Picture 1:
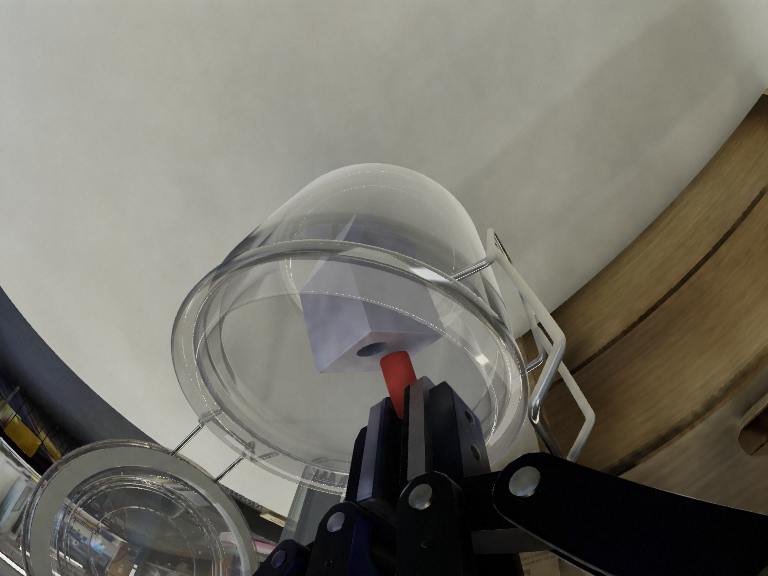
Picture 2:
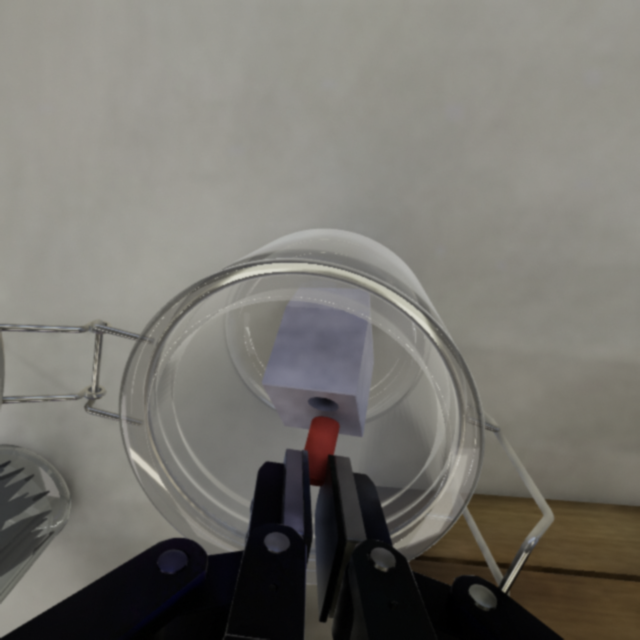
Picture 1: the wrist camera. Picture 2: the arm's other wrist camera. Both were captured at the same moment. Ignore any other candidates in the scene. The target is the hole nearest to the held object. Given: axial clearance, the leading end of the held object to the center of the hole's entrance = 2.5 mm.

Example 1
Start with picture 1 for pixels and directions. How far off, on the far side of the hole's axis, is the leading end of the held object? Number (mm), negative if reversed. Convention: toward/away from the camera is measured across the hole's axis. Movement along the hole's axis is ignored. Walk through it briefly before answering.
Picture 1: leading end at (393, 356), hole at (372, 349)
Picture 2: leading end at (326, 421), hole at (323, 404)
Let g be the gap along the axis, d the offset away from picture 1's camera, and s the offset to the right in picture 1
s ≈ 5.4 mm
In picture 1 it looks 4.0 mm out along the axis: 0.94 g + 0.33 d - 0.01 s = 4.0
In picture 2 it looks 2.1 mm across the axis (right is positive): -0.52 d + 0.85 s = 2.1
Solving: g = 2.6 mm, d = 4.8 mm
So: 4.8
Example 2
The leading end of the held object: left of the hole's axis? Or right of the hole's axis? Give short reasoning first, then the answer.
Leading end at (393, 356), hole at (372, 349)
Gap along the axis ≈ 2.5 mm
Pushed straight in, it lands at (390, 349)
Its miss has a component of 17.6 px right
Scale that way ≈ 3.26 px/mm
Offset = 17.6 / 3.26 = 5.4 mm
So: right
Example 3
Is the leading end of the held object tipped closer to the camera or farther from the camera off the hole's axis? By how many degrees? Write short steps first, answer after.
If it were straight, the held object would be seen about 73° from end-on
It's seen about 73° from end-on
Its rear end leans 73 - 73 = 0°
So: 0°
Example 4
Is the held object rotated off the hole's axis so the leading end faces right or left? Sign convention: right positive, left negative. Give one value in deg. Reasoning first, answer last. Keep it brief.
Leading end at (393, 356)
10 mm back along its center line: (403, 386)
If it were straight, that would be at (403, 386)
The difference has a component of 0.0 px left
At about 3.32 px/mm, that's 0.0 / 3.32 = 0.0 mm
Its rear end leans asin(0.0 / 10) = 0° that way
So: 0
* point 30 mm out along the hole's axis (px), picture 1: (403, 445)
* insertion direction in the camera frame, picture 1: [-0.30, -0.83, 0.48]
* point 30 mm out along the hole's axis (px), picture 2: (301, 504)
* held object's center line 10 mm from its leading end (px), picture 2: (319, 451)
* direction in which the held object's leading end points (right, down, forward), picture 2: [0.21, -0.80, 0.57]
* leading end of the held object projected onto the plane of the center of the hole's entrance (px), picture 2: (327, 414)
